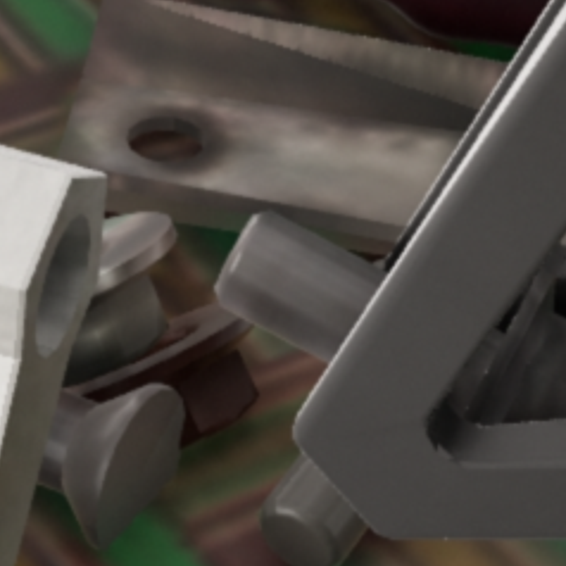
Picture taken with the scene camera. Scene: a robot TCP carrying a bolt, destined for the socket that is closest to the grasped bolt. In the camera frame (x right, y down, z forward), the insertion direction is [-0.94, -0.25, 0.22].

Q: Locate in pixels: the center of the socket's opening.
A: (63, 285)

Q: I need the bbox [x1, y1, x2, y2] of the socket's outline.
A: [36, 213, 90, 358]

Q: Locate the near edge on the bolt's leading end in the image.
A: (229, 252)

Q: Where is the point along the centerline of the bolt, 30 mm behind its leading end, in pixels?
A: (513, 399)

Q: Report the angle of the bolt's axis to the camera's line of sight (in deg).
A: 86°

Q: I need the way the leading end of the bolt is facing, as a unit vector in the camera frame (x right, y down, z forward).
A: [-0.88, -0.47, 0.07]

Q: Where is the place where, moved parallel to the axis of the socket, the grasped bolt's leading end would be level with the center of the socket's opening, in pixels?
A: (87, 212)

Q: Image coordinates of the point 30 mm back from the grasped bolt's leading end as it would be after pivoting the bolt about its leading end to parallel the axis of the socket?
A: (535, 334)

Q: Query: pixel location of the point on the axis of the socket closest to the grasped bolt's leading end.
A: (210, 326)

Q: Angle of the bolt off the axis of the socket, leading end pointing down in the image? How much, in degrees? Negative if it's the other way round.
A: -13

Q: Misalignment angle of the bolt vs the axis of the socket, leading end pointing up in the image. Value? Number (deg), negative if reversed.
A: +13

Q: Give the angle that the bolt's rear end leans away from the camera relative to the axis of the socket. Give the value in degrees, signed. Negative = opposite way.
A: +9
